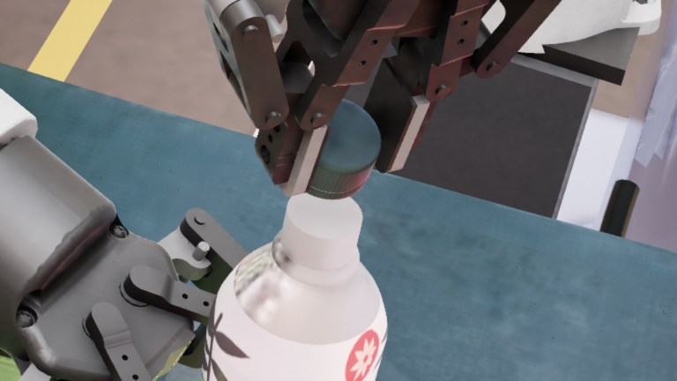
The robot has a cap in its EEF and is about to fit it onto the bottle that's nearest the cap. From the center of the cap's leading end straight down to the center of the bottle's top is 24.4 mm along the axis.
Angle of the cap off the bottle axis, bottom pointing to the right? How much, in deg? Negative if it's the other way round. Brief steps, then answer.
Bottom at (324, 161)
10 mm back along its center line: (332, 145)
If it were straight, that would be at (328, 138)
The difference has a component of 5.2 px to the right
At about 2.96 px/mm, that's 5.2 / 2.96 = 1.8 mm
Its rear end leans asin(1.8 / 10) = 10° that way, so its bottom points to the left
Answer: -10

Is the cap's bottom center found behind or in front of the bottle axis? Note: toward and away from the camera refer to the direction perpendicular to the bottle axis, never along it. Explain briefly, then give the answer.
Bottom at (324, 161), bottle at (324, 212)
Gap along the axis ≈ 24.4 mm
Pushed straight on, it lands at (312, 214)
Its miss has a component of 4.3 px toward the viewer
Scale that way ≈ 1.86 px/mm
Offset = 4.3 / 1.86 = 2.3 mm
Answer: In front

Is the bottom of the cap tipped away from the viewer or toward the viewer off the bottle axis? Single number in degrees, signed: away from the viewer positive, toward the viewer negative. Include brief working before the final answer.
Bottom at (324, 161)
10 mm back along its center line: (332, 145)
If it were straight, that would be at (328, 138)
The difference has a component of 4.5 px toward the viewer
At about 1.85 px/mm, that's 4.5 / 1.85 = 2.4 mm
Its rear end leans asin(2.4 / 10) = 14° that way, so its bottom points away from the viewer
Answer: 14

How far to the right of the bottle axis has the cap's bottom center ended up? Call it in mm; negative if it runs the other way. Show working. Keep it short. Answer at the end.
Bottom at (324, 161), bottle at (324, 212)
Gap along the axis ≈ 24.4 mm
Pushed straight on, it lands at (312, 214)
Its miss has a component of 11.3 px to the left
Scale that way ≈ 2.86 px/mm
Offset = 11.3 / 2.86 = 4.0 mm
Answer: -4.0
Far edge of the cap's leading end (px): (333, 125)
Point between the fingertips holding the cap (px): (335, 151)
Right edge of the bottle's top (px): (362, 220)
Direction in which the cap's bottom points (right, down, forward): [-0.30, 0.52, 0.80]
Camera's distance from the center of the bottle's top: 74.0 cm
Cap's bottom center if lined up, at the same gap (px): (336, 159)
